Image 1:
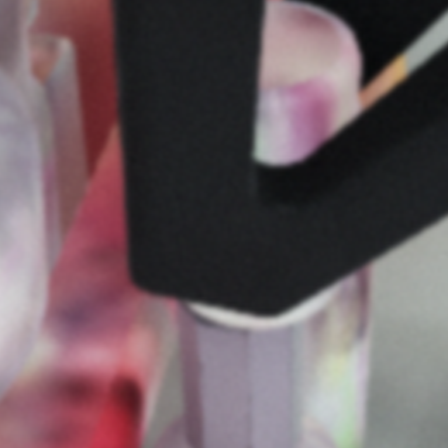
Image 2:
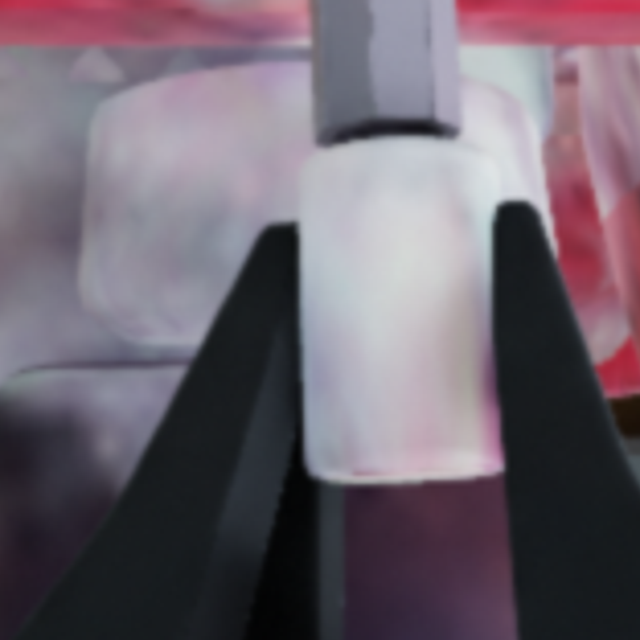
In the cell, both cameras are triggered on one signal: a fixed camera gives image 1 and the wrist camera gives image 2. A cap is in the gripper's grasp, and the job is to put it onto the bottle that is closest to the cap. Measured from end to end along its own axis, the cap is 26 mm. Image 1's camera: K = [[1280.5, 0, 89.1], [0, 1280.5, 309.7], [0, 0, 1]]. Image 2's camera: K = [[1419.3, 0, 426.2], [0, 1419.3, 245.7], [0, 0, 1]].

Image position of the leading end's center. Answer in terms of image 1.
(255, 273)
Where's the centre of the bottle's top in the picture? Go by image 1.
(239, 288)
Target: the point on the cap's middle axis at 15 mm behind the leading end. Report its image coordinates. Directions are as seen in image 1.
(257, 149)
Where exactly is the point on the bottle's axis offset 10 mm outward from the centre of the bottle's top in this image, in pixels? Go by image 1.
(237, 210)
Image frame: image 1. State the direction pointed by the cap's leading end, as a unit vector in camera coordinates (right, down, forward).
[0.07, 0.72, 0.69]
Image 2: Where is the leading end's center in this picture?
(398, 161)
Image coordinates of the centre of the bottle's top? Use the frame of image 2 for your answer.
(388, 137)
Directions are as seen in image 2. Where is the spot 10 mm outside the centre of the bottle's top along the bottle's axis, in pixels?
(393, 253)
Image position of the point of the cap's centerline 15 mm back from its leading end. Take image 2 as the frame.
(405, 339)
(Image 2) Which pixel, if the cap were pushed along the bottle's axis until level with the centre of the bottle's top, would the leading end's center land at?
(396, 132)
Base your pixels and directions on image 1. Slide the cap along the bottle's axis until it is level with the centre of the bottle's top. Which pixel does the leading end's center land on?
(255, 293)
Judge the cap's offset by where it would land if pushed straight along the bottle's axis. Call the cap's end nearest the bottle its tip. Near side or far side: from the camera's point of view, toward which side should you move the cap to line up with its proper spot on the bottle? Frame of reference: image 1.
Far side
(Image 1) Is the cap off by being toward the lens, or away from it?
Toward the lens, 0.8 mm.
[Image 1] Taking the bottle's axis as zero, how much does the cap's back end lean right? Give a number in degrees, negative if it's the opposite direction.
2
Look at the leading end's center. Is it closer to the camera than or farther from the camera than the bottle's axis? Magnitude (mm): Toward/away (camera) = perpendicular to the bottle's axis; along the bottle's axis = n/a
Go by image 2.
1.6 mm closer
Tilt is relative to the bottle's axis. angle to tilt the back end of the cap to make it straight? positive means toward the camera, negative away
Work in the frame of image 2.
-2°
